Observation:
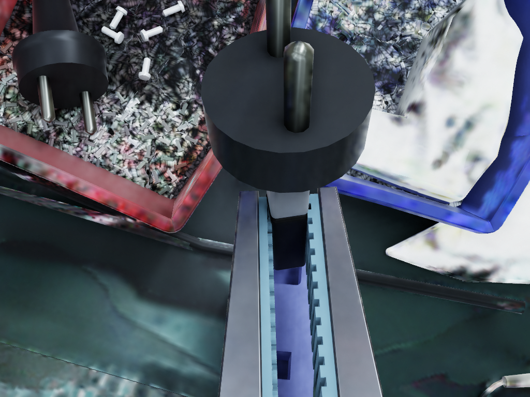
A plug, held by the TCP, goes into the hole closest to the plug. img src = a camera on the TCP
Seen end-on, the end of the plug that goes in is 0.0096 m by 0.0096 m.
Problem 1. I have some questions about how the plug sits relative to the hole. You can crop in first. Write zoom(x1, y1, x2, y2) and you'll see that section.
zoom(200, 150, 360, 310)
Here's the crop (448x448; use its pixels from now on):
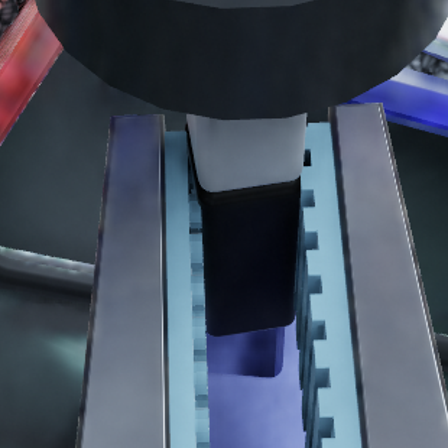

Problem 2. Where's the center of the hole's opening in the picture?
(235, 327)

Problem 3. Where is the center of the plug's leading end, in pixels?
(243, 294)

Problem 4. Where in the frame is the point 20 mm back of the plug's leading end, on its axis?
(244, 194)

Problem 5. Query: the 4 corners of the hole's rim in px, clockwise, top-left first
(190, 277), (287, 286), (282, 379), (182, 370)

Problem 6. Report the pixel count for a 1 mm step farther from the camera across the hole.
8.2

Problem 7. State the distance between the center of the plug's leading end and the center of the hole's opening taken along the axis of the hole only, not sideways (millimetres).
17.4

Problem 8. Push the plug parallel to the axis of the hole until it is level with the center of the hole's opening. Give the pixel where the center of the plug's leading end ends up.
(232, 352)

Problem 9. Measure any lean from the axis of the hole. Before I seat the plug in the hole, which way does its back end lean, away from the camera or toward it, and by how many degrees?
Away from the camera, by 4 degrees.

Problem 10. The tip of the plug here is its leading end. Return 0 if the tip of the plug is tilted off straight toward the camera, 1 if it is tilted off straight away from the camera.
0

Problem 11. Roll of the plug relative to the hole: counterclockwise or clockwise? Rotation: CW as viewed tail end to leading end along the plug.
Counterclockwise

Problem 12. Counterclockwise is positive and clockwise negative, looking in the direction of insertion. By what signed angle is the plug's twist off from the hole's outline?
+13°

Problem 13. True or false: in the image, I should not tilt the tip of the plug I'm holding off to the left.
False

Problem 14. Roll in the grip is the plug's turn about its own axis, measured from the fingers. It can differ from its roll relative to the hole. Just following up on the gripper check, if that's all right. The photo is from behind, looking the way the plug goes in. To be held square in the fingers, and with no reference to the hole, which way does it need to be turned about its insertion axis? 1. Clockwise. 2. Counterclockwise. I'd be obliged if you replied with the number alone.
1

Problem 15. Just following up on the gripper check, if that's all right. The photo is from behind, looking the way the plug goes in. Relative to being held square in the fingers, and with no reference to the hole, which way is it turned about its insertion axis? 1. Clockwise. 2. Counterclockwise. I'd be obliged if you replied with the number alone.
2

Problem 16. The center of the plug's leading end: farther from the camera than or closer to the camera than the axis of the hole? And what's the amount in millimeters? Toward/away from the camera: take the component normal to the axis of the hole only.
3.0 mm closer

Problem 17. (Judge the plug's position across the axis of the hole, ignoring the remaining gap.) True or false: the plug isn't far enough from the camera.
True

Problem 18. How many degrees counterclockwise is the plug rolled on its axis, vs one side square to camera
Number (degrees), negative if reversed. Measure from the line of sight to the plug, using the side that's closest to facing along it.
+10
